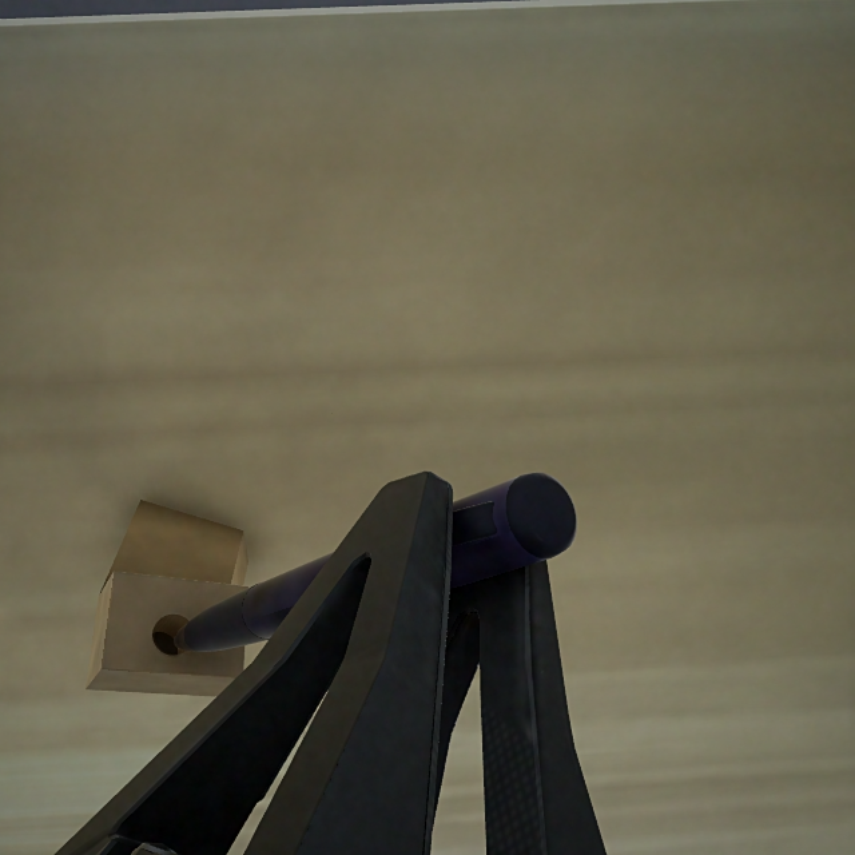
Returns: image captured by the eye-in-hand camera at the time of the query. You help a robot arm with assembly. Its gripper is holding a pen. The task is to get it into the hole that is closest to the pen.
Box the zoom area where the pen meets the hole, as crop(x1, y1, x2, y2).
crop(100, 550, 240, 690)
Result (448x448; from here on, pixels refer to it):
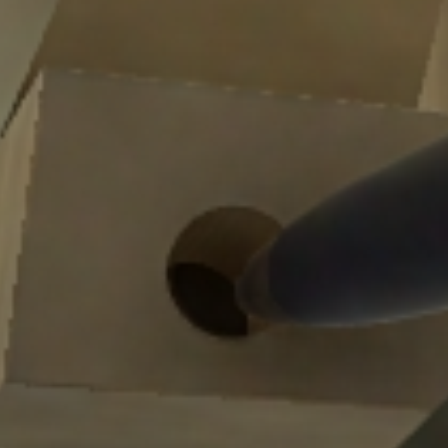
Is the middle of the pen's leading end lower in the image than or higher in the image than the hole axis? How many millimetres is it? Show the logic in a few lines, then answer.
Leading end at (257, 291), hole at (234, 271)
Gap along the axis ≈ 0.4 mm
Pushed straight in, it lands at (256, 293)
Its miss has a component of 18.4 px toward the bottom of the picture
Scale that way ≈ 12.65 px/mm
Offset = 18.4 / 12.65 = 1.5 mm
So: Lower, 1.5 mm
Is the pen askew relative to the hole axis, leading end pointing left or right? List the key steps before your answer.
Leading end at (257, 291)
30 mm back along its center line: (423, 232)
If it were straight, that would be at (362, 181)
The difference has a component of 68.5 px right
At about 13.89 px/mm, that's 68.5 / 13.89 = 4.9 mm
Its tail end leans asin(4.9 / 30) = 9° that way, so its leading end points left
So: Left
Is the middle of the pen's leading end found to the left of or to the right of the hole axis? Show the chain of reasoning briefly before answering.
Leading end at (257, 291), hole at (234, 271)
Gap along the axis ≈ 0.4 mm
Pushed straight in, it lands at (256, 293)
Its miss has a component of 24.6 px right
Scale that way ≈ 12.71 px/mm
Offset = 24.6 / 12.71 = 1.9 mm
So: Right
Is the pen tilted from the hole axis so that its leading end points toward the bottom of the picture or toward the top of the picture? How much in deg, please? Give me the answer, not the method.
Up, 5 degrees
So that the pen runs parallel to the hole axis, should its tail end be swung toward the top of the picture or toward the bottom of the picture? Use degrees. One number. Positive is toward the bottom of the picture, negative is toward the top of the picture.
-5
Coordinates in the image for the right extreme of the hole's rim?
(300, 280)
